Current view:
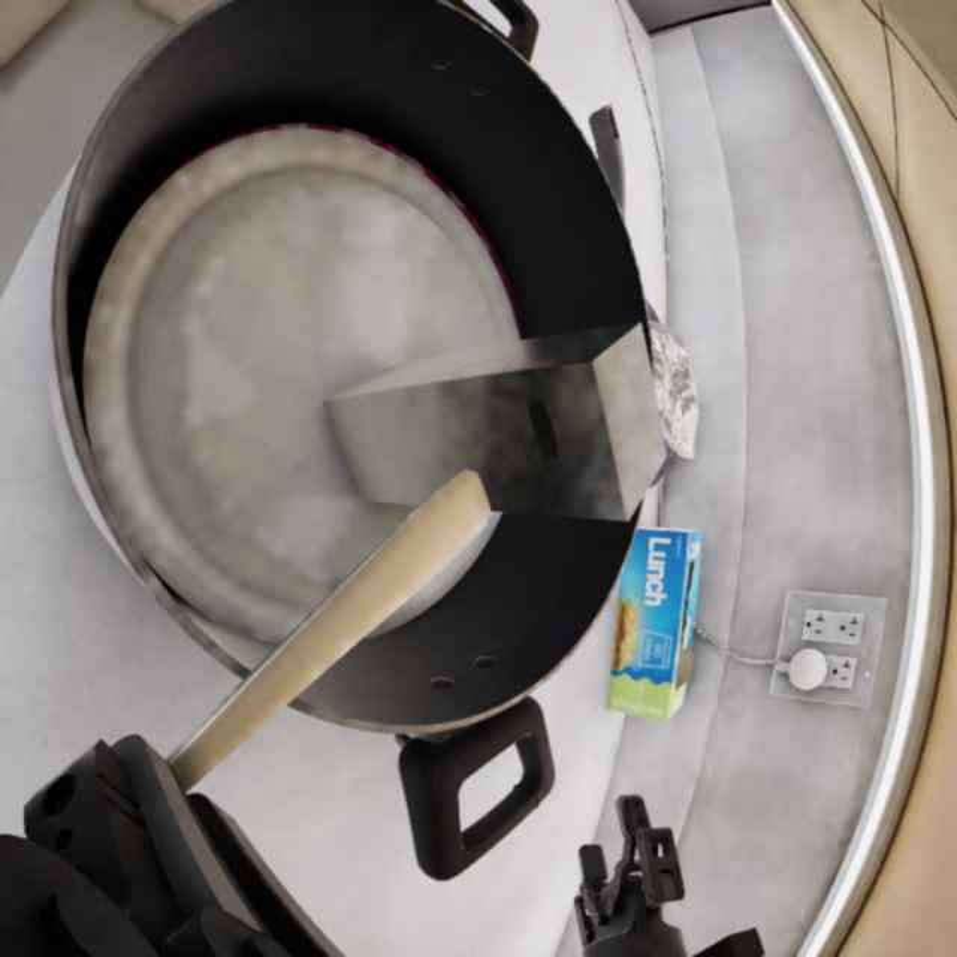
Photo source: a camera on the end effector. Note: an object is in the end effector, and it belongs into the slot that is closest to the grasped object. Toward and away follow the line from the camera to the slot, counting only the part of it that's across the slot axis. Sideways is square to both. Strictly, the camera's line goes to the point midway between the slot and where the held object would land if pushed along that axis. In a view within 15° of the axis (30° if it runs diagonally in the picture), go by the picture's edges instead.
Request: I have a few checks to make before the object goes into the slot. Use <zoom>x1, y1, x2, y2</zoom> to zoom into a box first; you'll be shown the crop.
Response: <zoom>270, 310, 660, 700</zoom>
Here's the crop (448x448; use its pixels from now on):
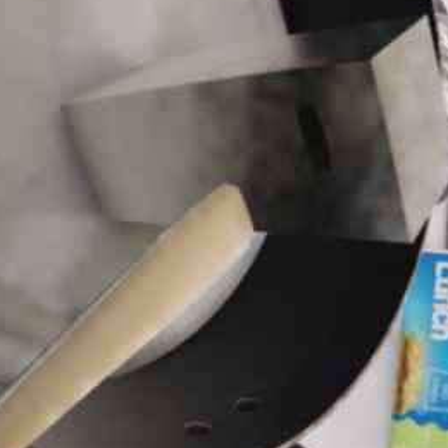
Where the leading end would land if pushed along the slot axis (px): [302, 155]
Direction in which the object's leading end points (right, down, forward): [0.55, -0.50, 0.66]
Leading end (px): [243, 209]
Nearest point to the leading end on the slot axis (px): [256, 194]
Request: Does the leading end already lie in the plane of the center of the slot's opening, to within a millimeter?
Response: No
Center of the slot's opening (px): [315, 140]
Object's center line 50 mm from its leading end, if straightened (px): [49, 386]
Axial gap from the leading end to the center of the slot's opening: 23.1 mm
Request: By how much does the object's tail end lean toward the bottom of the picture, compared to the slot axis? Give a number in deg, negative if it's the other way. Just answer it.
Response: +1
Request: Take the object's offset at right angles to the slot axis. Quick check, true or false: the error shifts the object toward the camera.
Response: False
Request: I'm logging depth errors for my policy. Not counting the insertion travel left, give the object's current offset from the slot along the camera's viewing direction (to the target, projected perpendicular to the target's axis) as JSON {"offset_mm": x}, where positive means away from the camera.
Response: {"offset_mm": 5.7}
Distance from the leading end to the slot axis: 5.7 mm
